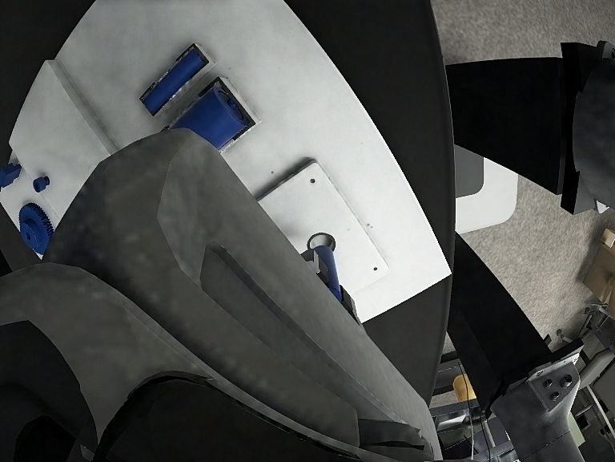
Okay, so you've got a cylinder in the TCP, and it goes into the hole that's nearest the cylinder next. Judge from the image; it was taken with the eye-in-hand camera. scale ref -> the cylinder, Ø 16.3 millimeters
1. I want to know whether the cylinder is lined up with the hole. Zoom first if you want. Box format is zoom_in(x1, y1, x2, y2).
zoom_in(280, 190, 380, 290)
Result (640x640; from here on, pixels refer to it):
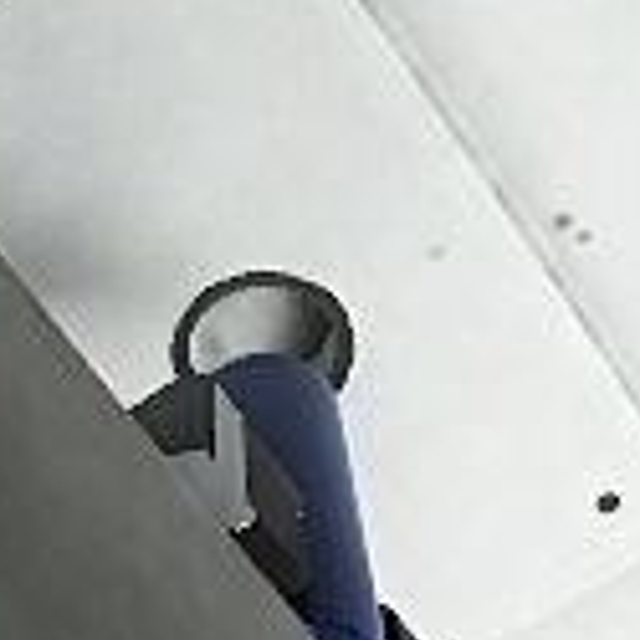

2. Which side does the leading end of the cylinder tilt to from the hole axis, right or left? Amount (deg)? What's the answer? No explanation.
1° left

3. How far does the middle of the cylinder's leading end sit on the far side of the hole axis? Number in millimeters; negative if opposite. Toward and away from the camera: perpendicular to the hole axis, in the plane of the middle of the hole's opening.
-4.7

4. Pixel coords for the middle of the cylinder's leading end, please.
[264, 418]

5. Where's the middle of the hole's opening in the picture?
[263, 351]

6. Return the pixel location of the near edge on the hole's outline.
[258, 286]

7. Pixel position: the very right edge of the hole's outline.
[338, 345]

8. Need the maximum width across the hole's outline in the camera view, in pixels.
149

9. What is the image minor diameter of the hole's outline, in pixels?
127

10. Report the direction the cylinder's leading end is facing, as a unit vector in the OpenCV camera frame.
[-0.01, -0.39, 0.92]

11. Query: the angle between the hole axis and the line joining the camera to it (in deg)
31

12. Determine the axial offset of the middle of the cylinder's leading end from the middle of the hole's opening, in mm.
21.9

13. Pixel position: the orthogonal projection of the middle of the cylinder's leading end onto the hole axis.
[272, 454]

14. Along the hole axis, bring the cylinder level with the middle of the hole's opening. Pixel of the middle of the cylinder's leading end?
[256, 318]

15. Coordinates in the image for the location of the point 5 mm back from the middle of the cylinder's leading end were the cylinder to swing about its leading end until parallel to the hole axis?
[266, 444]
